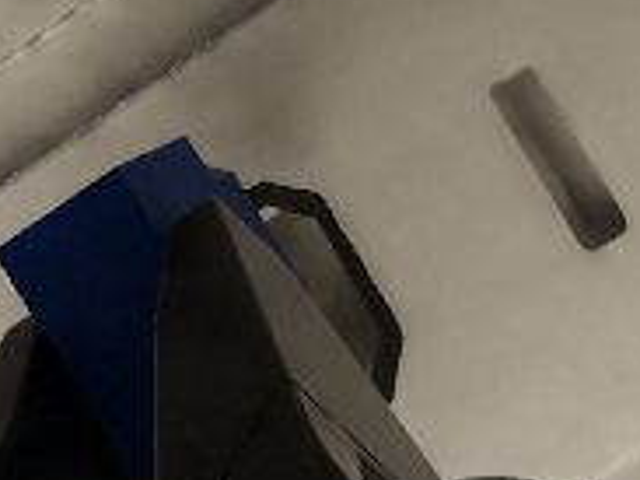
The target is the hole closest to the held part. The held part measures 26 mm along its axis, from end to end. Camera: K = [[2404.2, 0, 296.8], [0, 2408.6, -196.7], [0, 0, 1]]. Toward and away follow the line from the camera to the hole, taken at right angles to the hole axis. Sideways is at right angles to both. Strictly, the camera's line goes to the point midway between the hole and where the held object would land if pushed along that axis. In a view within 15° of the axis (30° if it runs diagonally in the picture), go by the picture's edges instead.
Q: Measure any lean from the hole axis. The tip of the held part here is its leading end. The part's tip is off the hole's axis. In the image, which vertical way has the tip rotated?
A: Up
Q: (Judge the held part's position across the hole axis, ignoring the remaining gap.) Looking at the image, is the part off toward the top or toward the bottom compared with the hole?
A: It's off toward the top of the image.
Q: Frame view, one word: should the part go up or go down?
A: down
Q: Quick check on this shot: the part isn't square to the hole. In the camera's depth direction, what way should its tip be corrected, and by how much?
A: Toward the camera, 4°
